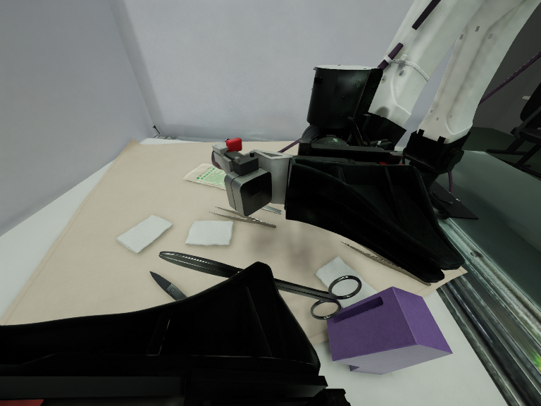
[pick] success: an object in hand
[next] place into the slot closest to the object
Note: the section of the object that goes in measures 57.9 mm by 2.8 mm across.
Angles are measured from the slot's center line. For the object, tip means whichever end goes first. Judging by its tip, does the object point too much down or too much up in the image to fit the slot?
up
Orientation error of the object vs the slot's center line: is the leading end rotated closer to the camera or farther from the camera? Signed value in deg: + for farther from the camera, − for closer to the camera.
+3
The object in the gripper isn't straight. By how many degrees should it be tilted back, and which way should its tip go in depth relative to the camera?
3°, tip toward the camera
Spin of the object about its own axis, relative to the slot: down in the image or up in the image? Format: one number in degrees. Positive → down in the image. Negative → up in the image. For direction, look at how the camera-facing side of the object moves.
-18
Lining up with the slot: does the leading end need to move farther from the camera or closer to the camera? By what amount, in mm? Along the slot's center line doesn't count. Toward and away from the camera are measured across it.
closer, 0.3 mm
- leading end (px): [347, 302]
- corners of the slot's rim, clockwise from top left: [332, 316], [380, 295], [384, 304], [333, 323]
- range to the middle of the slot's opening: 20.6 cm
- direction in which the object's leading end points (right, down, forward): [0.88, 0.36, 0.30]
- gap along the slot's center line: 8.7 mm
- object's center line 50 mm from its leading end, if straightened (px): [300, 288]
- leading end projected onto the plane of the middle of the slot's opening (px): [355, 304]
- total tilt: 4°
